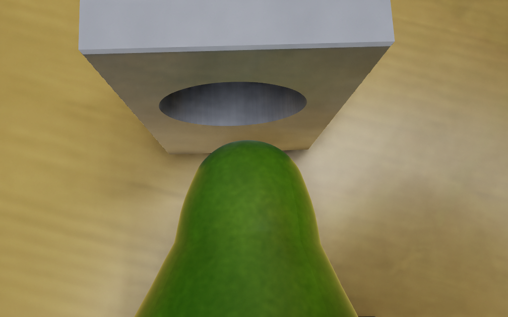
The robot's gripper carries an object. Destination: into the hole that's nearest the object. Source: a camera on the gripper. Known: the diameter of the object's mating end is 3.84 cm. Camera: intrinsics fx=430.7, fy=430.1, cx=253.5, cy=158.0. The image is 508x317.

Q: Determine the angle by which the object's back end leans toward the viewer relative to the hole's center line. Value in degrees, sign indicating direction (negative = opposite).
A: 5

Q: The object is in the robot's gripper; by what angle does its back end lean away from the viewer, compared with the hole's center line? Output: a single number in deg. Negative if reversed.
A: -5

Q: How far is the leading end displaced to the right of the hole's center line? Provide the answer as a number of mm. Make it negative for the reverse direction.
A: 3.7

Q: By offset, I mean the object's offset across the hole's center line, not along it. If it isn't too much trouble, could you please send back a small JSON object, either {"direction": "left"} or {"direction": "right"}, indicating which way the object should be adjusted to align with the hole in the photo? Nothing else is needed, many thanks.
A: {"direction": "left"}

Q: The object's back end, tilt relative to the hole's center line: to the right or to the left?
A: Left

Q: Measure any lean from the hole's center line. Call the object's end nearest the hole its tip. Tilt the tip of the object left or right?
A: Left

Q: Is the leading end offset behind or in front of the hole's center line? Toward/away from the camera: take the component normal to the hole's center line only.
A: Behind

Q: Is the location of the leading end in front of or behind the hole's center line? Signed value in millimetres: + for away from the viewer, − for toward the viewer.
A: 4.1
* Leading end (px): (248, 144)
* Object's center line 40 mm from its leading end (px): (246, 296)
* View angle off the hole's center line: 73°
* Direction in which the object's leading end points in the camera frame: [0.01, -0.97, 0.26]
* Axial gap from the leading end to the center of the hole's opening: 9.5 mm
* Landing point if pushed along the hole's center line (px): (247, 111)
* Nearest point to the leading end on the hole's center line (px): (234, 141)
